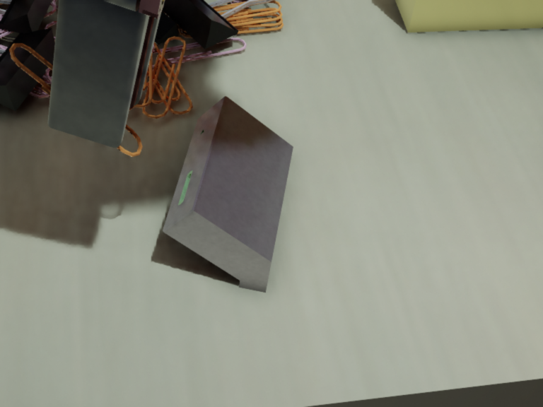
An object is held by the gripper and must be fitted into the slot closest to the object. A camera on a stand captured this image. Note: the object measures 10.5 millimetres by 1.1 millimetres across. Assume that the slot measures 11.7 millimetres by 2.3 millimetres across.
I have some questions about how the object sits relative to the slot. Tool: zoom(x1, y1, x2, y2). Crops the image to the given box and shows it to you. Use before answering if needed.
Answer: zoom(100, 130, 230, 260)
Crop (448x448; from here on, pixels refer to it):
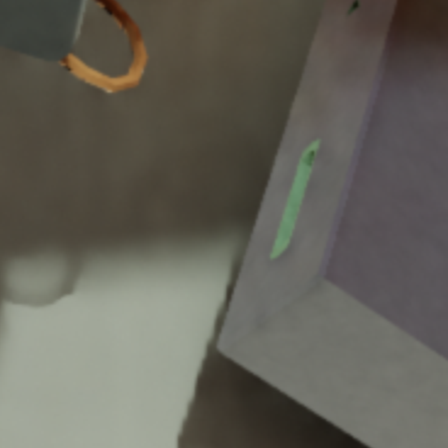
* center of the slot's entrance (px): [295, 198]
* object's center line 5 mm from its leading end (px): [97, 38]
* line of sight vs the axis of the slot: 71°
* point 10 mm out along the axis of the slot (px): [206, 138]
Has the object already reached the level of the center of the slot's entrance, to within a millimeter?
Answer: no
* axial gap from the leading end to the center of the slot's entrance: 18.3 mm
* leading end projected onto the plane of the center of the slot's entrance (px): [306, 185]
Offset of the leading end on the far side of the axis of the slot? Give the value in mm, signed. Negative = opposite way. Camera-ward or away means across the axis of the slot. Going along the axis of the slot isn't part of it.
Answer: -0.6
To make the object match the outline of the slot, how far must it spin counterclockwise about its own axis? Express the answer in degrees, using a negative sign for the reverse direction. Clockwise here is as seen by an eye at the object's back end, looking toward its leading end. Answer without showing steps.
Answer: -4
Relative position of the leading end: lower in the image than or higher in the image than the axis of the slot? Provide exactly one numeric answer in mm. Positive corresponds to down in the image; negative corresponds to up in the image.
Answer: -1.5
